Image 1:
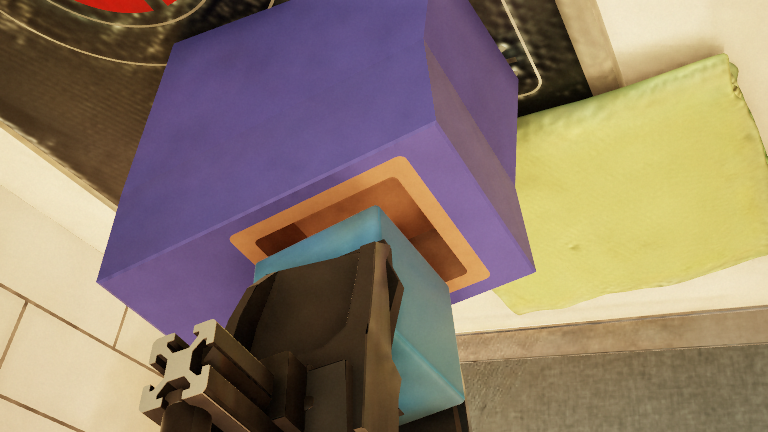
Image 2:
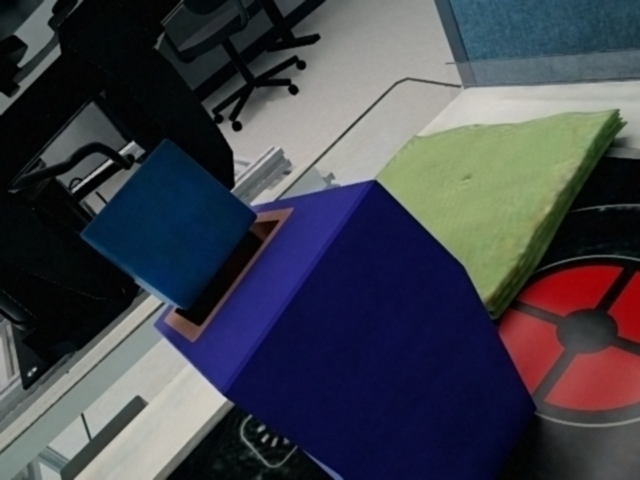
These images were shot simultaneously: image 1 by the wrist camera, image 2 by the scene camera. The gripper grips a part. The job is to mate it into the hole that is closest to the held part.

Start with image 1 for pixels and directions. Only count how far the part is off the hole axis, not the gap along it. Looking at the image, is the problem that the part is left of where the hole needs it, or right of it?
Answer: It's left of it.
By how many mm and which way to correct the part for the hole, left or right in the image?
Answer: 2.2 mm right
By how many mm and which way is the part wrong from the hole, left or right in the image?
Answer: 2.2 mm left
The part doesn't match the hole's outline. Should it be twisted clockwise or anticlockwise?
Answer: clockwise
